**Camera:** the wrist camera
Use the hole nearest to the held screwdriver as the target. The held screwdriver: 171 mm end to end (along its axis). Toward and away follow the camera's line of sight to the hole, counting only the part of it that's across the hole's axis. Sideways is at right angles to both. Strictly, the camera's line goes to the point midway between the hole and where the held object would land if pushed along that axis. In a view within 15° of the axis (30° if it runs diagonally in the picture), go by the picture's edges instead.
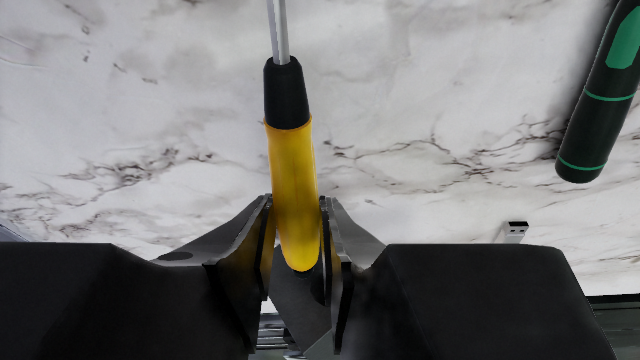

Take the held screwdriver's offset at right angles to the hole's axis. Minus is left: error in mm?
-9 mm

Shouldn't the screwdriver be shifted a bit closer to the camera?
Yes

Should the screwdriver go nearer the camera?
Yes

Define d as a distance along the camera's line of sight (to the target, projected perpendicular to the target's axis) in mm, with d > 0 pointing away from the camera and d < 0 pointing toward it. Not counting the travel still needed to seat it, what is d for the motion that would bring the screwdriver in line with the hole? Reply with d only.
-15

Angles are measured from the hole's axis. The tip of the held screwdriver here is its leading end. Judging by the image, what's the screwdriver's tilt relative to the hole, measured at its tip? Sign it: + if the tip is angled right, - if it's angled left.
-15°

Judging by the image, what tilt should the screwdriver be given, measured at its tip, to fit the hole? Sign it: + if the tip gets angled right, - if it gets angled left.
15°
